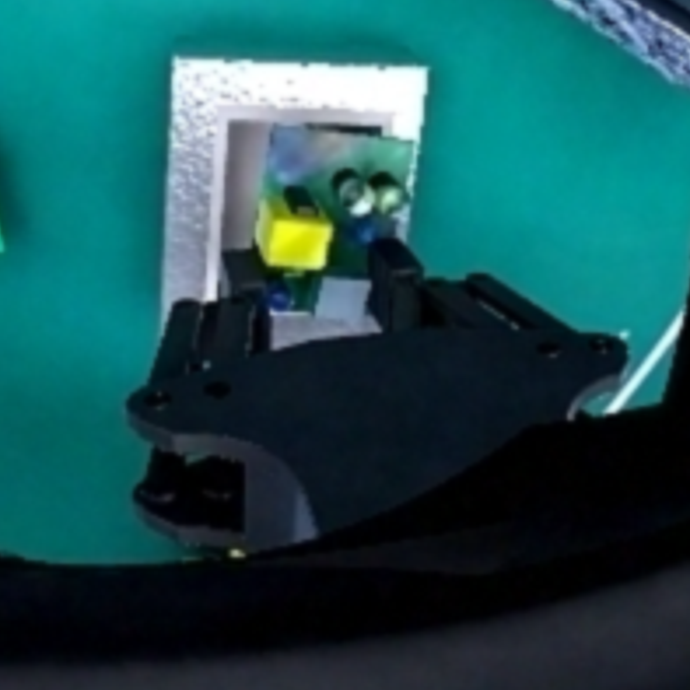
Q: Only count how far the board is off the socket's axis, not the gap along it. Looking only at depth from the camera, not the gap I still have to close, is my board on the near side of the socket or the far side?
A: It's on the near side.

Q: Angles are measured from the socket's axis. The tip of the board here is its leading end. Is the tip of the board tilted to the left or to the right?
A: The tip is tilted to the left.

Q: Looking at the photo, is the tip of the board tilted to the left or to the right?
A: To the left.

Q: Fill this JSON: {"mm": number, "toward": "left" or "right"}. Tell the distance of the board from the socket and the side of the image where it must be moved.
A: {"mm": 6.4, "toward": "left"}

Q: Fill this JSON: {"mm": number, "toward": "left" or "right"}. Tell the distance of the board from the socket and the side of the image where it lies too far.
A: {"mm": 6.4, "toward": "right"}

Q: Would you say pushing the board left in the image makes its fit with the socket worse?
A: No

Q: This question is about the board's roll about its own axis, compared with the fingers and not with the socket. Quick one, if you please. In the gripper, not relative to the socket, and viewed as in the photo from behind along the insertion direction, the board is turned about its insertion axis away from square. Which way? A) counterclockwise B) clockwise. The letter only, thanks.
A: B

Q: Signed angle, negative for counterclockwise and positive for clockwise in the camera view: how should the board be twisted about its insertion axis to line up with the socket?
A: -6°

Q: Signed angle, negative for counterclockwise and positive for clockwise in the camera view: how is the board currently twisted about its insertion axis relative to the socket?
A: 6°
